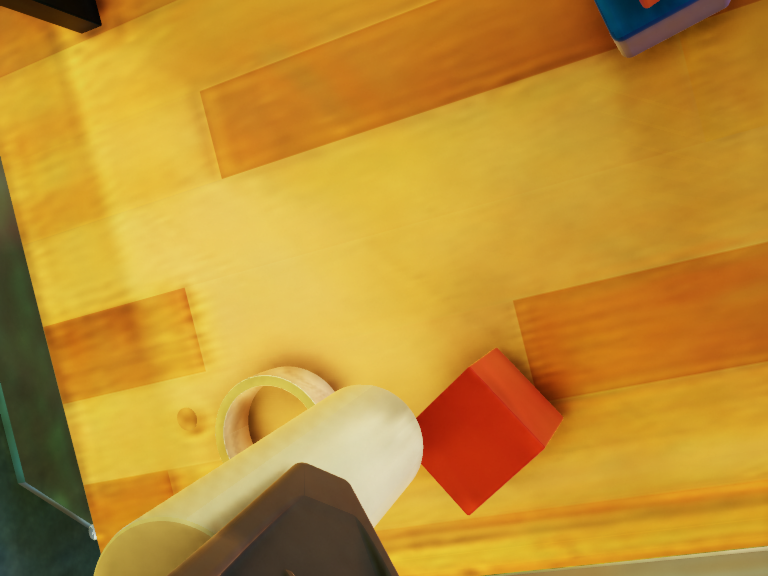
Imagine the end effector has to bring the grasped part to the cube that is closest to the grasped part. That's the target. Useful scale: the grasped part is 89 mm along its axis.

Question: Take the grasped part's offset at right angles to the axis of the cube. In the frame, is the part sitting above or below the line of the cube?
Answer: Above
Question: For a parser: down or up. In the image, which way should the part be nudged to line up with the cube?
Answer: down
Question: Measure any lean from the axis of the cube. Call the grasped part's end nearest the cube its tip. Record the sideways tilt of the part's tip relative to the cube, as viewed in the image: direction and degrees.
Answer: Left, 4°
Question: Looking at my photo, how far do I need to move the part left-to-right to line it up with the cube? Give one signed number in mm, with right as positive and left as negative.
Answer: +20 mm
